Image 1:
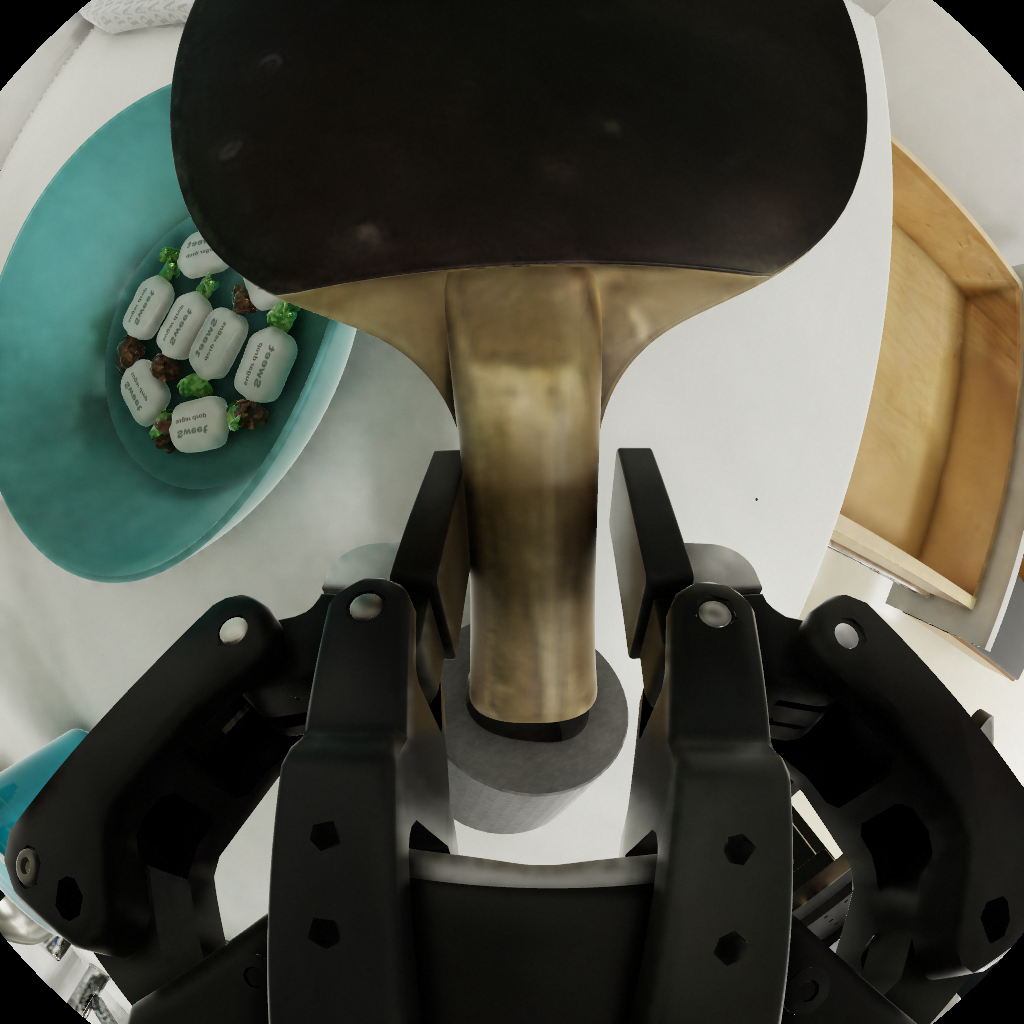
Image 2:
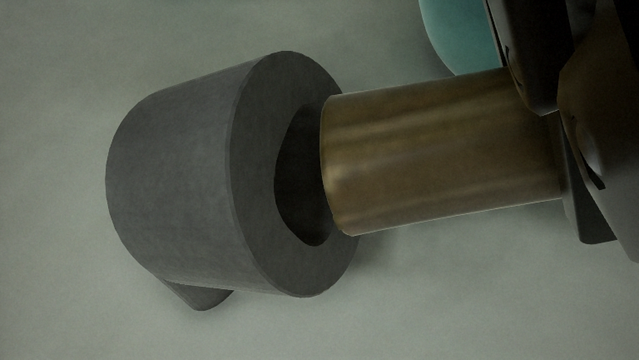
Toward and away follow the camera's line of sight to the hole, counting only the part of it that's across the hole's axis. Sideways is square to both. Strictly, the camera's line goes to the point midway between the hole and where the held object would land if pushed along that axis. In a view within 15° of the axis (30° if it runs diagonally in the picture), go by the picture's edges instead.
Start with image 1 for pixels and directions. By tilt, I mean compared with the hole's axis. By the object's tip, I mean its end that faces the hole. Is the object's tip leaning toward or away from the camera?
It's leaning toward the camera.
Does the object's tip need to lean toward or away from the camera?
It needs to lean away from the camera.
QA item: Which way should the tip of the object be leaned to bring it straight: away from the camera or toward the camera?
The tip should be leaned 5° away from the camera.
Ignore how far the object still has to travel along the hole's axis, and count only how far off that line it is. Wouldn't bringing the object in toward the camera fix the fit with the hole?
No
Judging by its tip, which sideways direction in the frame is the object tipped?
Right
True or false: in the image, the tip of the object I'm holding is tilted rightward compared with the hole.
True
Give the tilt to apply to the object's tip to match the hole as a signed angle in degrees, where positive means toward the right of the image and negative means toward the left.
-17°
